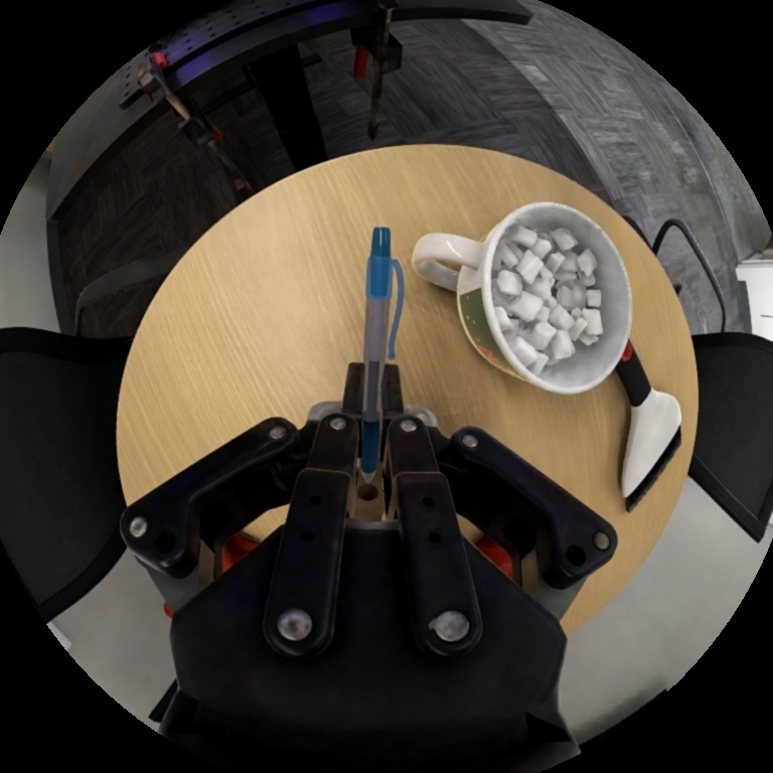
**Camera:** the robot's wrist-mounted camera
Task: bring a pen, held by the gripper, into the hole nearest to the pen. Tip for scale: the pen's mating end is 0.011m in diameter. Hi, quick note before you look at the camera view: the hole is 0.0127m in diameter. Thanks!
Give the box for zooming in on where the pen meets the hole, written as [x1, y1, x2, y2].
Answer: [310, 430, 420, 540]
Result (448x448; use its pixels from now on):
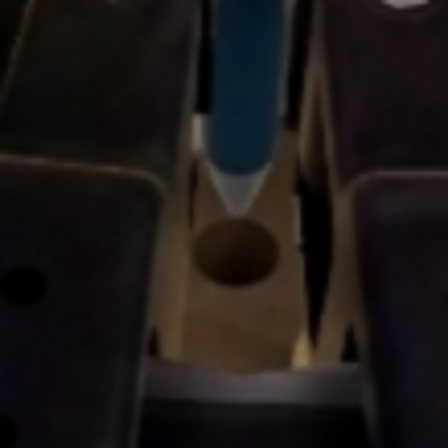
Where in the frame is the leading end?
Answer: (236, 212)
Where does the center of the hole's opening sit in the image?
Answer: (236, 252)
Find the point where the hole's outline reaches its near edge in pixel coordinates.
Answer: (234, 287)
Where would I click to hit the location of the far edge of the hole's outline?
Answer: (237, 218)
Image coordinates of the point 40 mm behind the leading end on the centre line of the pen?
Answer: (246, 20)
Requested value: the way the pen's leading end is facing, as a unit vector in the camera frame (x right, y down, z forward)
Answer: [-0.08, 0.83, 0.55]
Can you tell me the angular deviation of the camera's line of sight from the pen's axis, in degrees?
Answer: 37 degrees
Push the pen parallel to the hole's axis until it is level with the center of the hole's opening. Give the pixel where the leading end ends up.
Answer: (236, 216)
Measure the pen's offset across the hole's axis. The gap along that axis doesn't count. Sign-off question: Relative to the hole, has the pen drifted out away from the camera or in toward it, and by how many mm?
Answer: Out away from the camera, 6.8 mm
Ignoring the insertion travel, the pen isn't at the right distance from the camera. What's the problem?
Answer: It's too far from the camera.
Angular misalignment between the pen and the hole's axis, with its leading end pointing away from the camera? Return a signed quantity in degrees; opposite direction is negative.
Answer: 0
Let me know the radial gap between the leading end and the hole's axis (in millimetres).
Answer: 6.8 mm
